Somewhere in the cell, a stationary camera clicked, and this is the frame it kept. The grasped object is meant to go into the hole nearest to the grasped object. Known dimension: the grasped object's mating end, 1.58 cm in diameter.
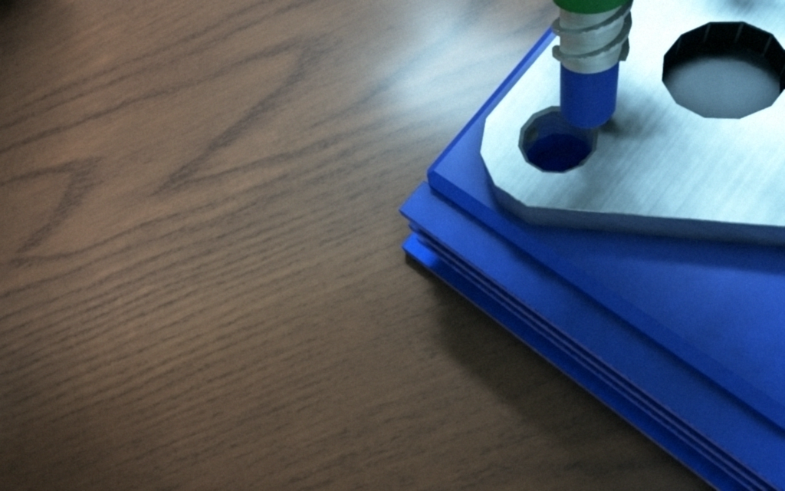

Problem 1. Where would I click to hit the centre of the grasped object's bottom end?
(587, 114)
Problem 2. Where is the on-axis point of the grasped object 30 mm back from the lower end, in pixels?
(591, 24)
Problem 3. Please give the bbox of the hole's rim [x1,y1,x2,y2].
[520, 107, 595, 171]
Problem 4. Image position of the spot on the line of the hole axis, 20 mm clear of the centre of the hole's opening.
(556, 102)
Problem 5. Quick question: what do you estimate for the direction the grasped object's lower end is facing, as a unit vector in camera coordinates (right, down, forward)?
[0.20, 0.63, 0.75]
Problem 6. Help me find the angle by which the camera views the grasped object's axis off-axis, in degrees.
50.6°
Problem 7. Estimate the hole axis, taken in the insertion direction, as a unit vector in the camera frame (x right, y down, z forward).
[0.26, 0.35, 0.90]
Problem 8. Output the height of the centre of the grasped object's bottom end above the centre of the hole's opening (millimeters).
4 mm
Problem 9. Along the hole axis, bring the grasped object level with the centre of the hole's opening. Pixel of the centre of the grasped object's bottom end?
(586, 122)
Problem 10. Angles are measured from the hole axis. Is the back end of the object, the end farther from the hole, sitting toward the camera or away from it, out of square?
Away from it
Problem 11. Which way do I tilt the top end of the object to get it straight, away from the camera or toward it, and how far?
Toward the camera, 18.8 degrees
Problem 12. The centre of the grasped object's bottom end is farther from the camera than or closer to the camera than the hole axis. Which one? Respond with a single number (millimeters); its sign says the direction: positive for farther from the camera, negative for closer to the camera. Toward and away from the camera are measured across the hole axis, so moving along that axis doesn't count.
+5
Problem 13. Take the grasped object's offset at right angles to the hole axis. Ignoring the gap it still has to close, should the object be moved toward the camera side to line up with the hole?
Yes
